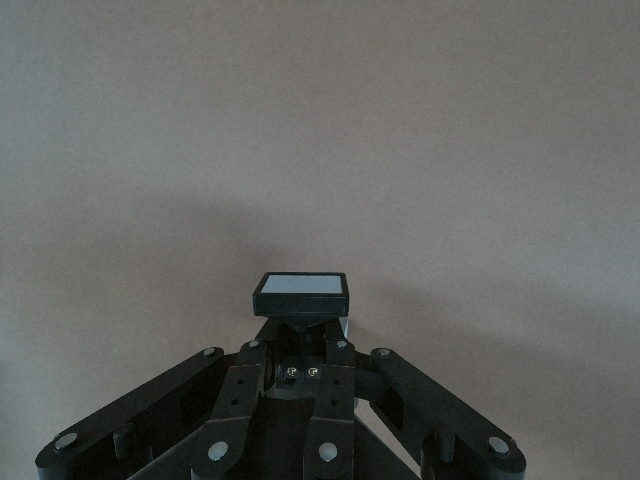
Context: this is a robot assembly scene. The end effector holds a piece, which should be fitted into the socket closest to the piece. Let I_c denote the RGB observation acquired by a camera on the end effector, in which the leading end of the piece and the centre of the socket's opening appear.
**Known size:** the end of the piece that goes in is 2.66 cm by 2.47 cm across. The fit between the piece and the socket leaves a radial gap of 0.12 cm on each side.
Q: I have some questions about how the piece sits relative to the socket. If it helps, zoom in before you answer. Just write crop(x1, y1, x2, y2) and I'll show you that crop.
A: crop(190, 260, 370, 440)
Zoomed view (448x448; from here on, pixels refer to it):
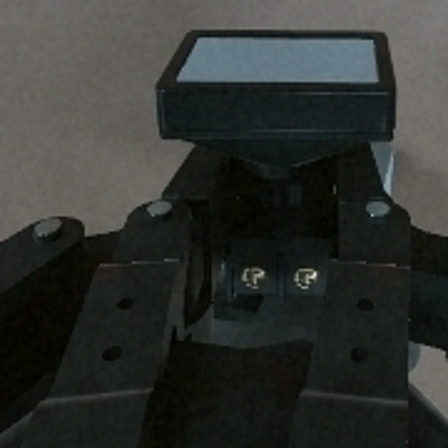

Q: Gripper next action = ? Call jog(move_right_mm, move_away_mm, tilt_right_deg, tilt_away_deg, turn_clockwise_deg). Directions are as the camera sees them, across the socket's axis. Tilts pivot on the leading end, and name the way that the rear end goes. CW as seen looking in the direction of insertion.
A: jog(-18.4, 2.0, 6, 12, 11)

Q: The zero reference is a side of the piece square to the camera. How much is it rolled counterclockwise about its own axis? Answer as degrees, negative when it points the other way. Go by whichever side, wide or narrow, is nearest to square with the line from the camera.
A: -6
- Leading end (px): (285, 267)
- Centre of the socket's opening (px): (212, 282)
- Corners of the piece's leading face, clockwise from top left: (240, 235), (337, 237), (337, 305), (226, 302)
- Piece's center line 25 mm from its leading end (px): (283, 183)
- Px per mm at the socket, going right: 3.9
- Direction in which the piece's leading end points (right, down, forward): [0.00, 0.96, 0.26]
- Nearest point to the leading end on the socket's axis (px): (214, 260)
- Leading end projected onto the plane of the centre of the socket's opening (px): (283, 289)
